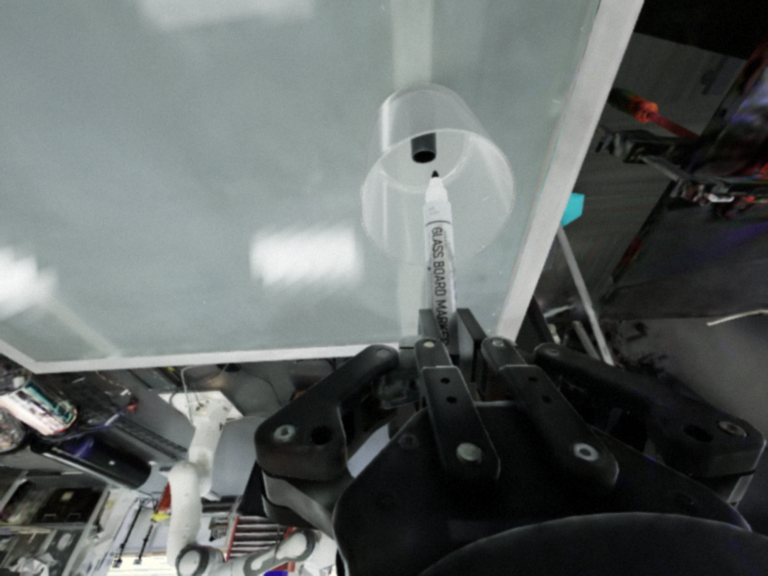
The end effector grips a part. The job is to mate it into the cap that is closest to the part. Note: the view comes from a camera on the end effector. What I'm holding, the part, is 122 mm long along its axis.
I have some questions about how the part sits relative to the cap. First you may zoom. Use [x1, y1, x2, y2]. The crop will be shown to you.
[400, 120, 500, 220]
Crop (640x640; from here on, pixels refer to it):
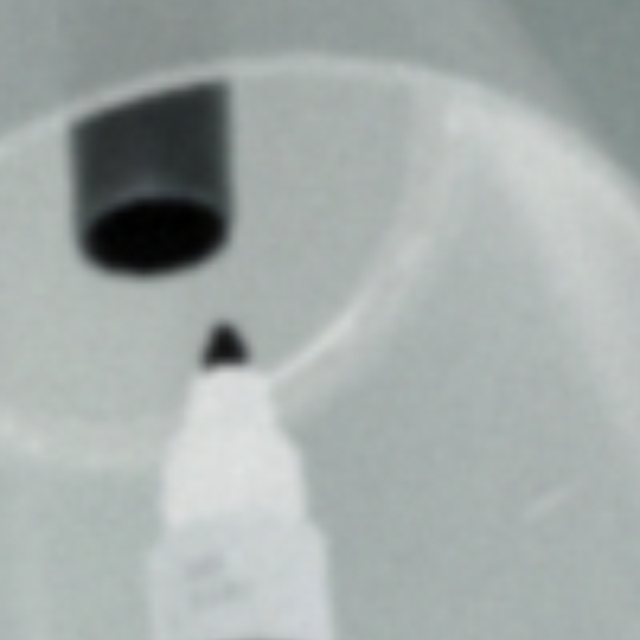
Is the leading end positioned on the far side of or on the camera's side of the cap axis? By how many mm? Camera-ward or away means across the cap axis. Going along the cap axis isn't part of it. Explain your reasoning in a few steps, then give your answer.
Leading end at [223, 325], cap at [154, 235]
Gap along the axis ≈ 11.4 mm
Pushed straight in, it lands at [217, 214]
Its miss has a component of 14.2 px towards the camera
Scale that way ≈ 5.75 px/mm
Offset = 14.2 / 5.75 = 2.5 mm
=> camera's side, 2.5 mm
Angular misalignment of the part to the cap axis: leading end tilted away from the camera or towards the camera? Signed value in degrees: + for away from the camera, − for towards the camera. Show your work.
Leading end at [223, 325]
30 mm back along its center line: [240, 612]
If it were straight, that would be at [239, 629]
The difference has a component of 14.5 px towards the camera
At about 3.97 px/mm, that's 14.5 / 3.97 = 3.7 mm
Its back end leans asin(3.7 / 30) = 7° that way, so its leading end points away from the camera
=> 7
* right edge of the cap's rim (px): [224, 227]
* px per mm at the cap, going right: 10.5
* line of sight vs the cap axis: 59°
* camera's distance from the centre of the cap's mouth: 21.5 cm
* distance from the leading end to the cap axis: 6.6 mm
